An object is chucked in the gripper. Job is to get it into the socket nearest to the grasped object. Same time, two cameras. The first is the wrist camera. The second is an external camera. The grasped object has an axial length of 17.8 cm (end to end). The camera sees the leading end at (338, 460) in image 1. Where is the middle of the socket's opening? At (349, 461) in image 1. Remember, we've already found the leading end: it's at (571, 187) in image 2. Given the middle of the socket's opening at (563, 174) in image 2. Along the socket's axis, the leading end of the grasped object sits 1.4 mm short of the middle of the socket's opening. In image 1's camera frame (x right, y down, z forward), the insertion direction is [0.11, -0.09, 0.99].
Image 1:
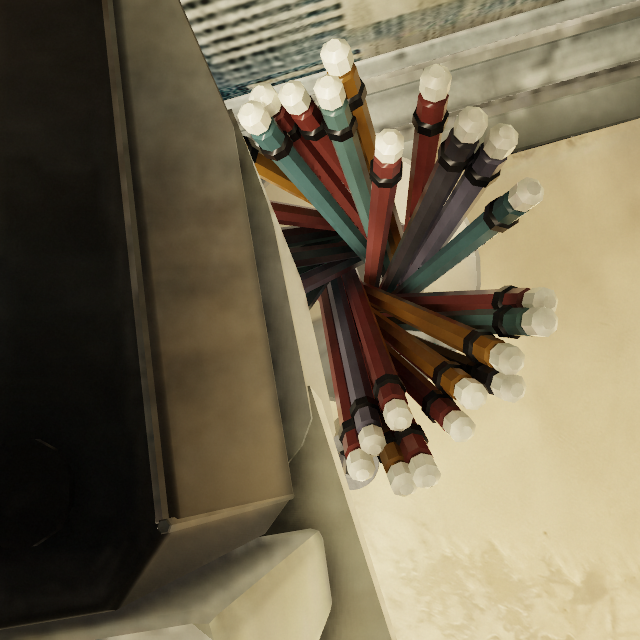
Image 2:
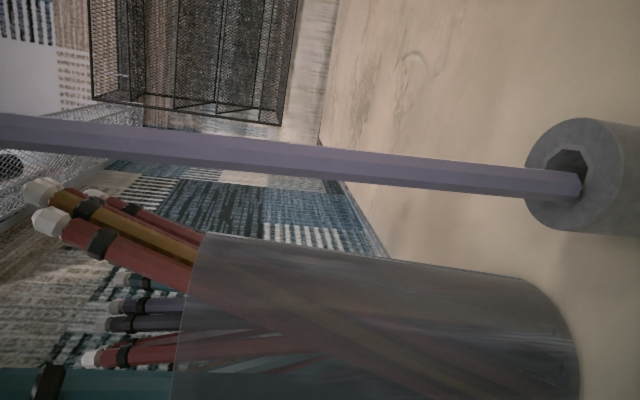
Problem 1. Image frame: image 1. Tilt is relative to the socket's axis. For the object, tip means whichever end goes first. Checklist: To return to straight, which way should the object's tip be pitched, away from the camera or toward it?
The tip should be pitched 3.9° toward the camera.
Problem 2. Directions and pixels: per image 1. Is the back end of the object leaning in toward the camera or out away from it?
toward
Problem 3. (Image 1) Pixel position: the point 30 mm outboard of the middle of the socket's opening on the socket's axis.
(344, 484)
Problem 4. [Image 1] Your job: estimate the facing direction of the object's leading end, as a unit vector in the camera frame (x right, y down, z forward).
[0.06, -0.03, 1.00]
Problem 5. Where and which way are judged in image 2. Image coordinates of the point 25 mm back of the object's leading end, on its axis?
(466, 177)
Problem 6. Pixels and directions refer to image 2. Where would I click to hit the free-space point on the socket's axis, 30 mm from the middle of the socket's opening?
(448, 159)
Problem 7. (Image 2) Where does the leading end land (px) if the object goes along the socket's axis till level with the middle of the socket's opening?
(576, 188)
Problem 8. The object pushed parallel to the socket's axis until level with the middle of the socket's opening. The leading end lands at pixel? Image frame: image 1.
(338, 459)
